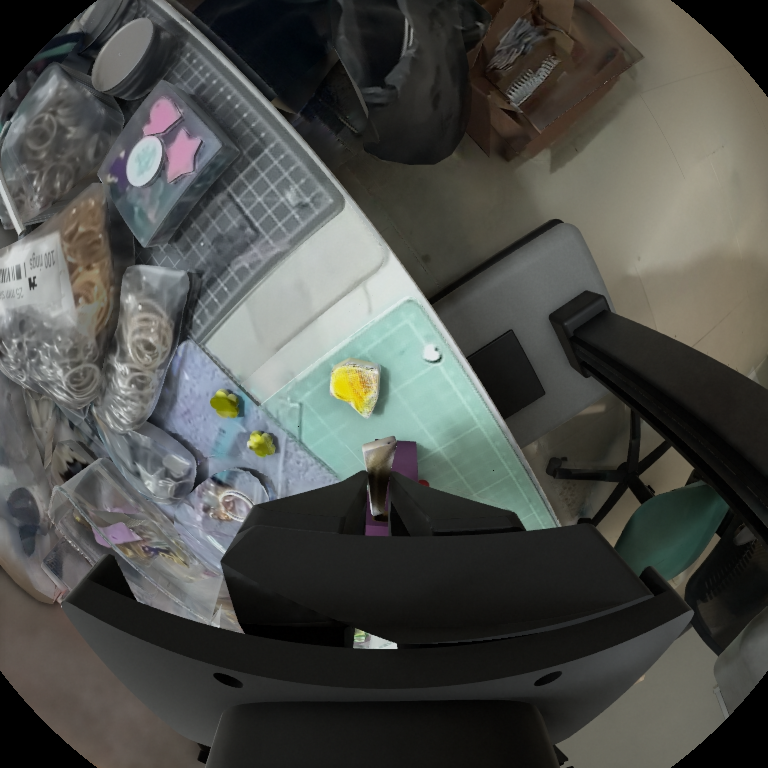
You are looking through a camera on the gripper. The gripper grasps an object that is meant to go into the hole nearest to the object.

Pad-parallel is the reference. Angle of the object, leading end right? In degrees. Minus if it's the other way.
+1
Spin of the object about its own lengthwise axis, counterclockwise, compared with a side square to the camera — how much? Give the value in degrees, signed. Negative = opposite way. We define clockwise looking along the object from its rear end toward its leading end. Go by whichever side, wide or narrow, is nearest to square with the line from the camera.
+15
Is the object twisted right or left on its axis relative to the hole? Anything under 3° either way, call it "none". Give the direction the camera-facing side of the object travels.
right
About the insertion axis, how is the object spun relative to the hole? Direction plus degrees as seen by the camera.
CCW 18°
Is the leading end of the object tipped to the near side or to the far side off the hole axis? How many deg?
7° to the far side
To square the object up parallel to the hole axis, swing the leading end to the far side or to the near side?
near side
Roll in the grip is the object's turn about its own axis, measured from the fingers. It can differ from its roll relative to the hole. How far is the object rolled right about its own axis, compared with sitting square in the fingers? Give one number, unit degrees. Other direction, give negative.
+14
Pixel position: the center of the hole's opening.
(385, 516)
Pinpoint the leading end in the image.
(377, 511)
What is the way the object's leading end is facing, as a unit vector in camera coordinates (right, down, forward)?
[-0.04, 0.86, 0.50]
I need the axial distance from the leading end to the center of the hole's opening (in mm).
4.7
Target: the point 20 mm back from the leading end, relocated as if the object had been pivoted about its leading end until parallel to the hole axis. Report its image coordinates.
(378, 478)
